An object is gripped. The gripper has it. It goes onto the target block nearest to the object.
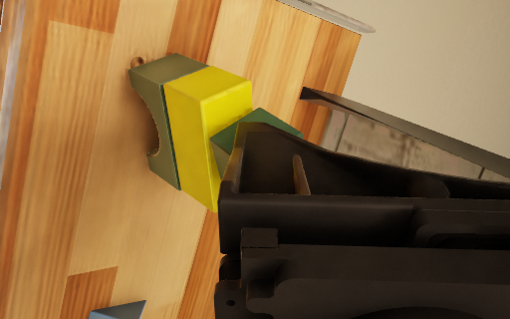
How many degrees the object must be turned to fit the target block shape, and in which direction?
10° clockwise
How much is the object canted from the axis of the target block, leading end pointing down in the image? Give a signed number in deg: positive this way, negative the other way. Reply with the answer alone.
-6
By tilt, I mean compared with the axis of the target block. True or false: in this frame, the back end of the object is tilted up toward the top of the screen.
False
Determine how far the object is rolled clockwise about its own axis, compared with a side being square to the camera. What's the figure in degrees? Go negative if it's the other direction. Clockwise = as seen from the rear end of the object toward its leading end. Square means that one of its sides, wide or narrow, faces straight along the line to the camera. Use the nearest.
+30
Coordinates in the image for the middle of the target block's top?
[233, 150]
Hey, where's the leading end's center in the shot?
[239, 145]
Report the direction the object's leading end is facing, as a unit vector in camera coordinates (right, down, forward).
[-0.63, -0.46, 0.63]
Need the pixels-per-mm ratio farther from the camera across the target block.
1.4
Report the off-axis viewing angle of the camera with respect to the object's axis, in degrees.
48
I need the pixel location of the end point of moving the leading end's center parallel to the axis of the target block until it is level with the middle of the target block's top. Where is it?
[237, 144]
